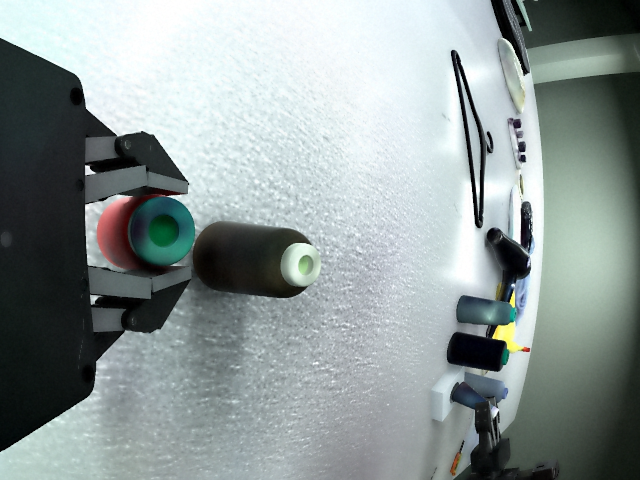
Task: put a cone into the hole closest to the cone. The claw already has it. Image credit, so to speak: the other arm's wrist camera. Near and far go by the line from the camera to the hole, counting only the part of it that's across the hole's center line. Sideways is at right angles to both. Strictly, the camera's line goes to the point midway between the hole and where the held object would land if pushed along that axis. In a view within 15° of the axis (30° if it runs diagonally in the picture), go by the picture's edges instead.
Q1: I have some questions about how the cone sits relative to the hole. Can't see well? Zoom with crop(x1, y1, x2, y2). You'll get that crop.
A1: crop(420, 360, 520, 460)
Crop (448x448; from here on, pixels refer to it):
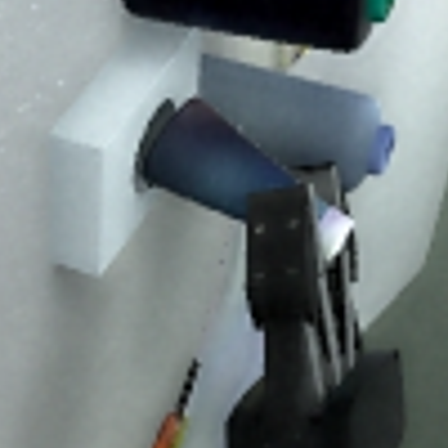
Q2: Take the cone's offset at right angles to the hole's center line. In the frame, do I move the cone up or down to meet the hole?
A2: down
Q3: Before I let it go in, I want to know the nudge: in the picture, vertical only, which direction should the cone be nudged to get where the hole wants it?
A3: Down
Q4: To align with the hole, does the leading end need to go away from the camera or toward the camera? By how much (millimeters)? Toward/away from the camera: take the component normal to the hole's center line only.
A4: Unclear from this view: probably between 10.0 mm toward and 17.0 mm away. I'd look again from closer, or from another side.
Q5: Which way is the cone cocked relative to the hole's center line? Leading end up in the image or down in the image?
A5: up
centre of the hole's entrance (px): (155, 147)
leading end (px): (168, 136)
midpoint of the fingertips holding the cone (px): (292, 183)
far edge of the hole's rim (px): (169, 150)
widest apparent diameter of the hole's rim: 101 px
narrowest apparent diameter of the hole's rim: 31 px
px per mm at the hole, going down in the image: 2.3
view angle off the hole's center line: 71.5°
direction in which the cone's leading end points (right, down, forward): [-0.60, -0.29, 0.74]
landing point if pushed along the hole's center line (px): (153, 132)
